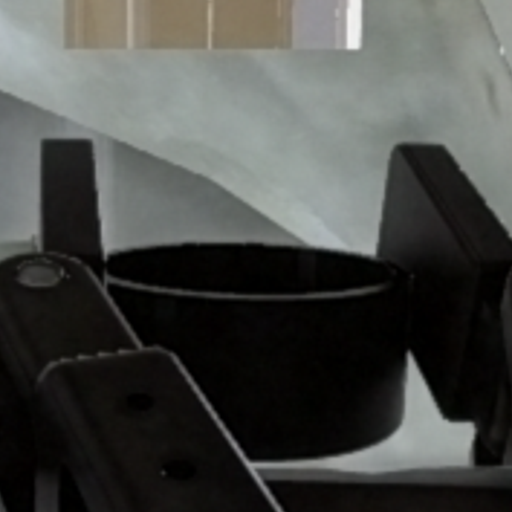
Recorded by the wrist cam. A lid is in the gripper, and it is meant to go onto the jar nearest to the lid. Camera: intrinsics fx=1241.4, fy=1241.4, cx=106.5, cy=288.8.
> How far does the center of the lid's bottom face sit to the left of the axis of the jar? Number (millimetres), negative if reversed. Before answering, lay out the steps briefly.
Leading end at [244, 266], jar at [209, 50]
Gap along the axis ≈ 28.2 mm
Pushed straight on, it lands at [251, 51]
Its miss has a component of 41.7 px right
Scale that way ≈ 7.74 px/mm
Offset = 41.7 / 7.74 = 5.4 mm
Answer: -5.4
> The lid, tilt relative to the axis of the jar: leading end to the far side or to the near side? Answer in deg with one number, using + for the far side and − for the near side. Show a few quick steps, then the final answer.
Leading end at [244, 266]
20 mm back along its center line: [239, 410]
If it were straight, that would be at [239, 410]
The difference has a component of 0.2 px to the near side
At about 2.13 px/mm, that's 0.2 / 2.13 = 0.1 mm
Its rear end leans asin(0.1 / 20) = 0° that way
Answer: 0
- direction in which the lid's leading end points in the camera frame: [0.01, -0.98, -0.19]
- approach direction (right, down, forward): [0.01, -0.98, -0.20]
